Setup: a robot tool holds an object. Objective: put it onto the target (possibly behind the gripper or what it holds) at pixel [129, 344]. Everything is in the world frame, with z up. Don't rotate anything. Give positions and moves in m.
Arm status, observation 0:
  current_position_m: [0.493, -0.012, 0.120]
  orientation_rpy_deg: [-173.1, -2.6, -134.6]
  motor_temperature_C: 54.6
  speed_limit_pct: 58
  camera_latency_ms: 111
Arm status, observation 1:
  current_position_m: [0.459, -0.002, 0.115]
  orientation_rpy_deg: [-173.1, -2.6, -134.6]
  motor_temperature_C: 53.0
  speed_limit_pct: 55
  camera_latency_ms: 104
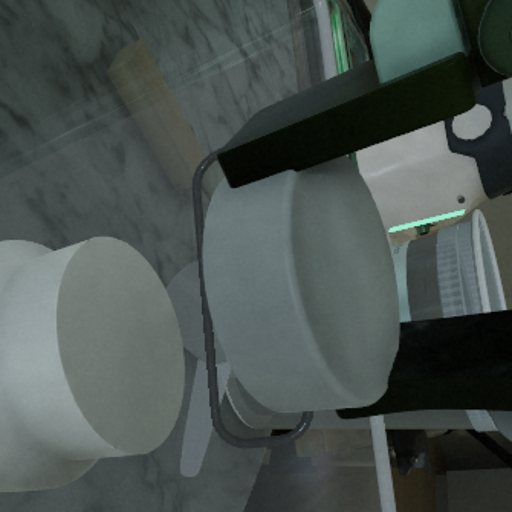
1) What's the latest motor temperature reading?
53.0 C
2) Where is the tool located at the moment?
[0.459, -0.002, 0.115]
